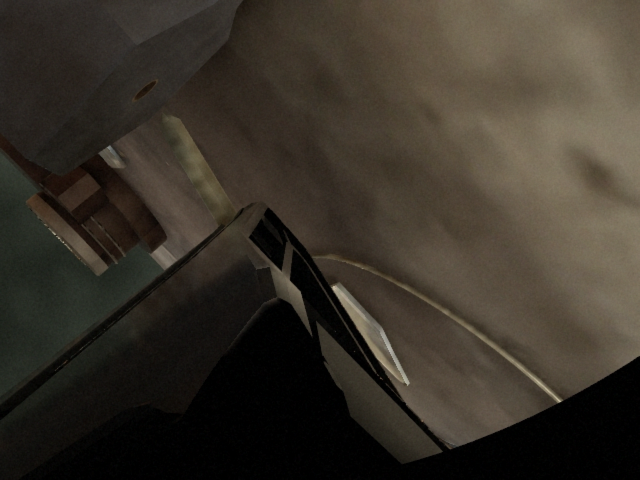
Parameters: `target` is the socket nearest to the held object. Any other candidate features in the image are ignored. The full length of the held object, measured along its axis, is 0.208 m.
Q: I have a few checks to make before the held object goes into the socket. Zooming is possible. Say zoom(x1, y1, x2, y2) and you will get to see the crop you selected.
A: zoom(70, 10, 250, 190)
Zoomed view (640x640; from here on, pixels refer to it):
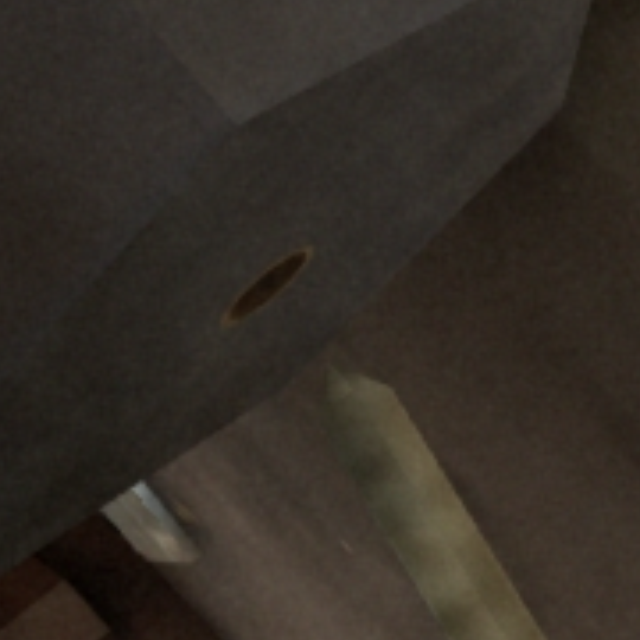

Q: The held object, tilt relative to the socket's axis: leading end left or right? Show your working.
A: Leading end at [326, 360]
10 mm back along its center line: [427, 524]
If it were straight, that would be at [466, 513]
The difference has a component of 35.5 px left
At about 20.17 px/mm, that's 35.5 / 20.17 = 1.8 mm
Its back end leans asin(1.8 / 10) = 10° that way, so its leading end points right
Answer: Right

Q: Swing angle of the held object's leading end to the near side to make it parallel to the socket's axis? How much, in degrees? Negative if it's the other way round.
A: 18

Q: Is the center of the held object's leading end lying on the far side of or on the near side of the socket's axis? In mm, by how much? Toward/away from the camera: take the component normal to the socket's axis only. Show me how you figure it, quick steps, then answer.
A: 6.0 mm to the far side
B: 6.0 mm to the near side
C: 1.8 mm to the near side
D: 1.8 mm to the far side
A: Leading end at [326, 360], socket at [267, 286]
Gap along the axis ≈ 3.2 mm
Pushed straight in, it lands at [281, 310]
Its miss has a component of 26.7 px to the far side
Scale that way ≈ 4.47 px/mm
Offset = 26.7 / 4.47 = 6.0 mm
Answer: A

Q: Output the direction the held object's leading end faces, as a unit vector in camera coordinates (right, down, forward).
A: [-0.53, -0.84, 0.14]

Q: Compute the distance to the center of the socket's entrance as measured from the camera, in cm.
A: 10.1 cm

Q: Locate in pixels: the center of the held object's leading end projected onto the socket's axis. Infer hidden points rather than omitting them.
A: [315, 340]
